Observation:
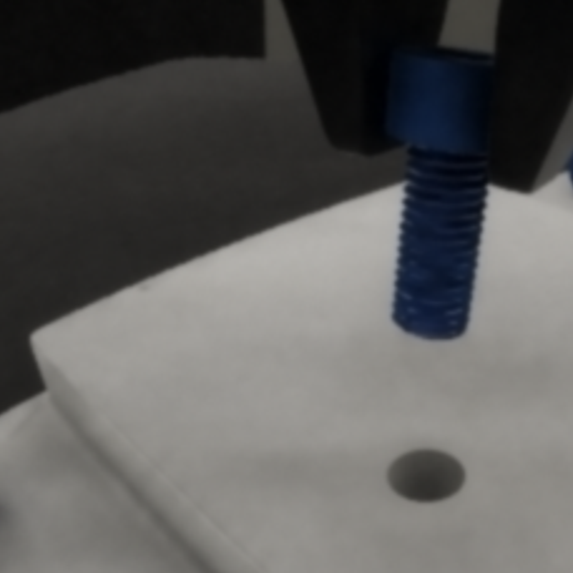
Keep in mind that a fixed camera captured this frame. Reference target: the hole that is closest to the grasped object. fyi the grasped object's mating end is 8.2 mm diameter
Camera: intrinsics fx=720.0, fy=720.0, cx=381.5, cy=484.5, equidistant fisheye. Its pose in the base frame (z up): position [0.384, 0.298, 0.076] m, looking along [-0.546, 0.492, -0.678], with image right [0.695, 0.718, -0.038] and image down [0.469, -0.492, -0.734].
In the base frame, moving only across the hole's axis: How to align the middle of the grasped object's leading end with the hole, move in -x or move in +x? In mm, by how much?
+x, 3 mm
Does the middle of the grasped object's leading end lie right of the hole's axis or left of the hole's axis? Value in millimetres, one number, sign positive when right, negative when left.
0
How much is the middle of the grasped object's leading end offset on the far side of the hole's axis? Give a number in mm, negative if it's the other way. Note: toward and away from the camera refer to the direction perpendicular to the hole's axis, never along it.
5
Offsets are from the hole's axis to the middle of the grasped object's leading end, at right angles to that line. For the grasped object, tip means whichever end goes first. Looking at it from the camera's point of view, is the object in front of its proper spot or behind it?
behind
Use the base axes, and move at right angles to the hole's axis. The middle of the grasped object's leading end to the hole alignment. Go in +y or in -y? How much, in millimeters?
-y, 4 mm
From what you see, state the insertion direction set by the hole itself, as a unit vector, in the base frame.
[0.00, 0.00, -1.00]
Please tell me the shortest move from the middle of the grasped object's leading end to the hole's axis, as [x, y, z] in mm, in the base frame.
[3.0, -3.8, 0.0]
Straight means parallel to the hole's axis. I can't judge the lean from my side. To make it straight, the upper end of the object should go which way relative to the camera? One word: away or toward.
toward
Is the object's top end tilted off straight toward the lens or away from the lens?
Away from the lens, 2 degrees.
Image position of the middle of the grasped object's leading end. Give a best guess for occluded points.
(429, 323)
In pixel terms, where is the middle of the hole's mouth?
(426, 473)
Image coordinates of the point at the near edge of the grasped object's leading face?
(430, 341)
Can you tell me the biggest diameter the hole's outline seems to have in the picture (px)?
77 px
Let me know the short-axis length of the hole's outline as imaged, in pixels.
51 px
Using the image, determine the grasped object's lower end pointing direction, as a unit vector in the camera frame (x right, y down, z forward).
[-0.07, 0.76, 0.65]
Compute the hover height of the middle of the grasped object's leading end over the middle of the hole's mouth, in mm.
17 mm
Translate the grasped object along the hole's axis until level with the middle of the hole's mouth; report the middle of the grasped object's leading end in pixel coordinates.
(429, 447)
